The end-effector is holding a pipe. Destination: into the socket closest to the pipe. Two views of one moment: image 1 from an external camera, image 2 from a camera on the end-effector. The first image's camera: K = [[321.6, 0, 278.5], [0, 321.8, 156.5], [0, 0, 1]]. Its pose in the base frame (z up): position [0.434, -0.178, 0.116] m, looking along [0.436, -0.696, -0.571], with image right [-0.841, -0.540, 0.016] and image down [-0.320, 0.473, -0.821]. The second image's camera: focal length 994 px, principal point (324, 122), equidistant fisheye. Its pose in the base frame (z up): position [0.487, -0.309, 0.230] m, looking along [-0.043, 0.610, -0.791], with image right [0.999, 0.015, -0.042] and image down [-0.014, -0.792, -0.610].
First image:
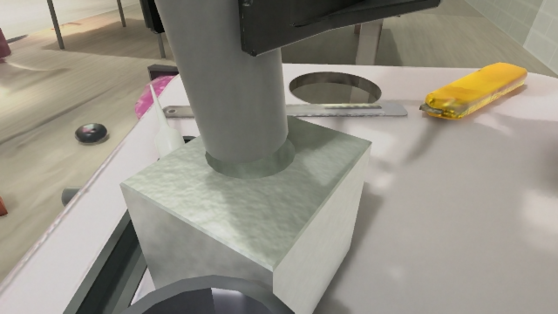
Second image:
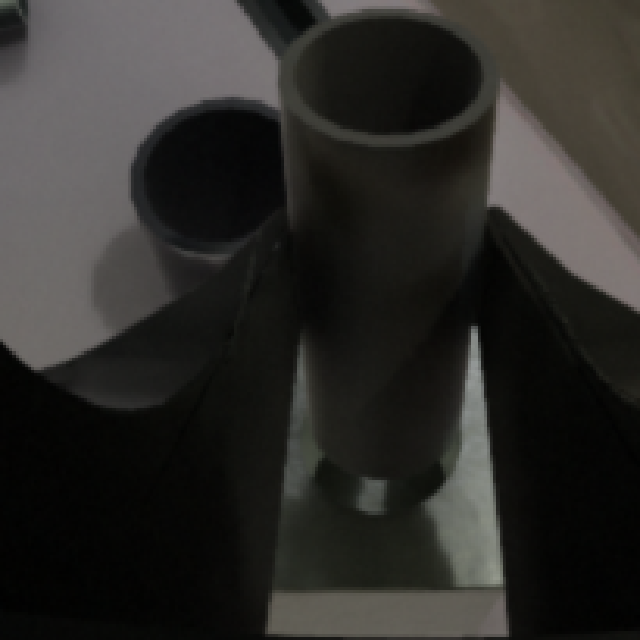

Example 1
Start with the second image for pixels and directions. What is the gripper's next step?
Swing the pipe's upper end 11 degrees toward the camera, pivoting on its leading end. Shift the pipe 2 mm toward the camera. Then push it straight in.
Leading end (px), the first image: (245, 132)
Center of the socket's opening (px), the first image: (250, 151)
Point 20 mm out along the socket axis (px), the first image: (248, 94)
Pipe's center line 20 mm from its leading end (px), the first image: (233, 76)
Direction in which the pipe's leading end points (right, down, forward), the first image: [0.09, 0.71, 0.70]
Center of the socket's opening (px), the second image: (381, 436)
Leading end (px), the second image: (384, 413)
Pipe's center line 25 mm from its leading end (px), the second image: (386, 328)
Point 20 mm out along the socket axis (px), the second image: (382, 395)
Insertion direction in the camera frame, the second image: [0.04, 0.61, 0.79]
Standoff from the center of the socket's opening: 7 mm
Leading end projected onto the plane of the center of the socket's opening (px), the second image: (384, 428)
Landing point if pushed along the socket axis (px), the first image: (246, 152)
